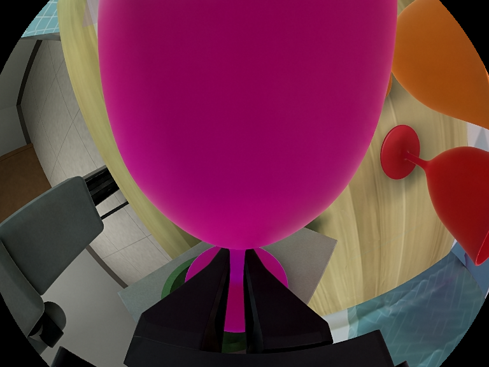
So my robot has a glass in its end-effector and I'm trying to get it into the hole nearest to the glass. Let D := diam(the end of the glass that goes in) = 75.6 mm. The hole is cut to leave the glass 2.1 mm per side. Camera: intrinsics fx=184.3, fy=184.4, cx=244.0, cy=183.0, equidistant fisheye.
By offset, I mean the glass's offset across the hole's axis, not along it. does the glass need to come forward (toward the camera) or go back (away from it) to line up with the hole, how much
forward, 5.3 mm

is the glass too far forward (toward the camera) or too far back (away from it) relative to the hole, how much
too far back, 5.3 mm

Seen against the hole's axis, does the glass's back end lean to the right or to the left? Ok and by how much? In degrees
left, 1 degree

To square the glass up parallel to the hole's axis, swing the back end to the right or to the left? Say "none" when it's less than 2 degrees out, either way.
none

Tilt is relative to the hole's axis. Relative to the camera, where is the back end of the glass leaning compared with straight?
Toward the camera
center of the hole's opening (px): (221, 294)
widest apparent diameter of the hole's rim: 107 px
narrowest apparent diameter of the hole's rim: 87 px
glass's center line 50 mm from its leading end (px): (237, 244)
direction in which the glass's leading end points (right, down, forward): [-0.04, 0.83, 0.56]
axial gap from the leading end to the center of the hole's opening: 7.6 mm
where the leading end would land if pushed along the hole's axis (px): (236, 288)
